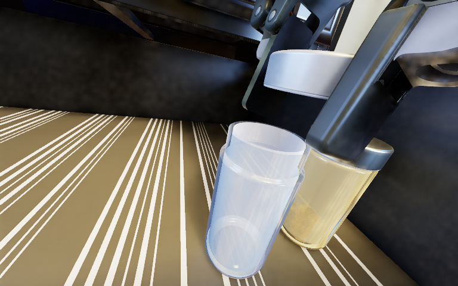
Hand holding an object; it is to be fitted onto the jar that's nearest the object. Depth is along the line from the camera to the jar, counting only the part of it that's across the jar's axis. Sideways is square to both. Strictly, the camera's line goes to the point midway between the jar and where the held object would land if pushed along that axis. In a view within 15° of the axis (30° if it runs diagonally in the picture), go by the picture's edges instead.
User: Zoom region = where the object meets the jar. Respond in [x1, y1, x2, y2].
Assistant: [170, 10, 400, 240]
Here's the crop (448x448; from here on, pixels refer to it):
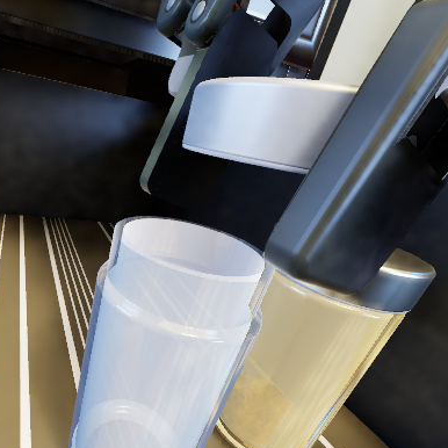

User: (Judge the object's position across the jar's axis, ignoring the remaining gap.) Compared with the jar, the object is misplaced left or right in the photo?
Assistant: Right

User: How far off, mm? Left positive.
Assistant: -12.7 mm

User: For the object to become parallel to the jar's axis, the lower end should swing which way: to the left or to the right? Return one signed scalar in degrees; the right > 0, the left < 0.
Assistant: -1.2

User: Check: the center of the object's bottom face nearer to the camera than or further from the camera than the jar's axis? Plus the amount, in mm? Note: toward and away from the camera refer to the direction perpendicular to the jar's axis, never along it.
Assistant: Further, 7.2 mm

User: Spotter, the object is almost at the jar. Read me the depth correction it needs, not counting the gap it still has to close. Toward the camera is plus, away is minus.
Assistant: +7.2 mm

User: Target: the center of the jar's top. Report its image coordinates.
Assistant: (179, 281)

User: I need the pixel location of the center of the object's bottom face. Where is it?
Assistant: (278, 163)

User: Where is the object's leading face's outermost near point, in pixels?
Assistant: (288, 171)

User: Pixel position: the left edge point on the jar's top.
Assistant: (108, 256)

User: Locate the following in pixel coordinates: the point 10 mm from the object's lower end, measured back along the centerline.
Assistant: (296, 115)

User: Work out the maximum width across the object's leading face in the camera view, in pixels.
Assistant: 224 px

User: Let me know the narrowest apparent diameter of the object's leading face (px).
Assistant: 10 px

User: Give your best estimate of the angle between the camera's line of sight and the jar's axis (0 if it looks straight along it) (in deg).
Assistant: 64.5°

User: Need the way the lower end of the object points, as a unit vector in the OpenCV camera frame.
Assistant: [-0.15, 0.90, 0.42]

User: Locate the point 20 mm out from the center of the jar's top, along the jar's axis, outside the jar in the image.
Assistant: (201, 208)

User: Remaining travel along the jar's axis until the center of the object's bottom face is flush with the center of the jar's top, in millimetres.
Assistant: 32.8 mm

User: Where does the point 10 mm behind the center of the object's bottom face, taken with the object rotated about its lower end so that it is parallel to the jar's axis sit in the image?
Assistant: (297, 115)

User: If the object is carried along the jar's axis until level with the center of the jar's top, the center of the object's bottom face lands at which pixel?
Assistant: (230, 287)
